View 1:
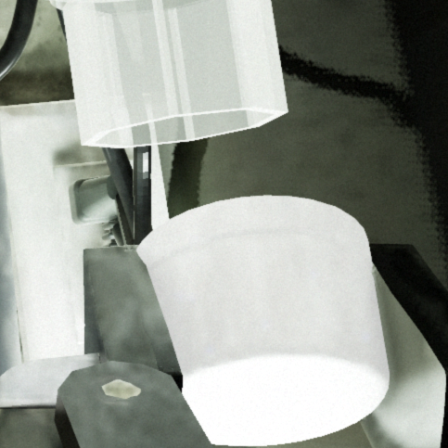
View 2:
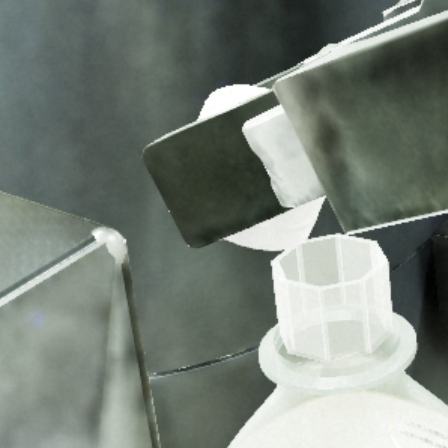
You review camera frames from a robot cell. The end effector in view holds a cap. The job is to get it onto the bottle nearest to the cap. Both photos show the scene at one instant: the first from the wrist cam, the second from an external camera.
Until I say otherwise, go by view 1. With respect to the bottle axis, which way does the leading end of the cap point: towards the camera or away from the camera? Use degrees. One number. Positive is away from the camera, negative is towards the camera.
27
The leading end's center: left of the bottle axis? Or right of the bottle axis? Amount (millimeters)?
right, 5 mm
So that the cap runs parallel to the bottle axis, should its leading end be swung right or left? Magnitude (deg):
left, 1 deg
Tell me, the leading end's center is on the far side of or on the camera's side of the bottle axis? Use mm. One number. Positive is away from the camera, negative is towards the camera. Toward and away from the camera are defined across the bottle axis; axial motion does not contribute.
15
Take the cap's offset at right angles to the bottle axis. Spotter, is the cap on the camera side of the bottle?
No
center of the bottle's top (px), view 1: [183, 129]
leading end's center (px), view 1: [248, 257]
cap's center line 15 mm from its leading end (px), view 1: [263, 366]
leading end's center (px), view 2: [241, 205]
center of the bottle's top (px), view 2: [329, 260]
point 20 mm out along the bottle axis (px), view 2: [320, 172]
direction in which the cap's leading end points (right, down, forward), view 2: [-0.40, 0.81, 0.42]
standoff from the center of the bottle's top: 15 mm
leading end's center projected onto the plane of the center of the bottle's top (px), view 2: [249, 272]
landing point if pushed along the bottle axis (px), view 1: [230, 138]
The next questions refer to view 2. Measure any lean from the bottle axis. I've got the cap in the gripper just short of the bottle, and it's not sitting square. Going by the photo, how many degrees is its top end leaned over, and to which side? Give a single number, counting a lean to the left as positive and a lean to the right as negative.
-27°
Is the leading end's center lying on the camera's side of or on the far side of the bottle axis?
camera's side
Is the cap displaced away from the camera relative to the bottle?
No
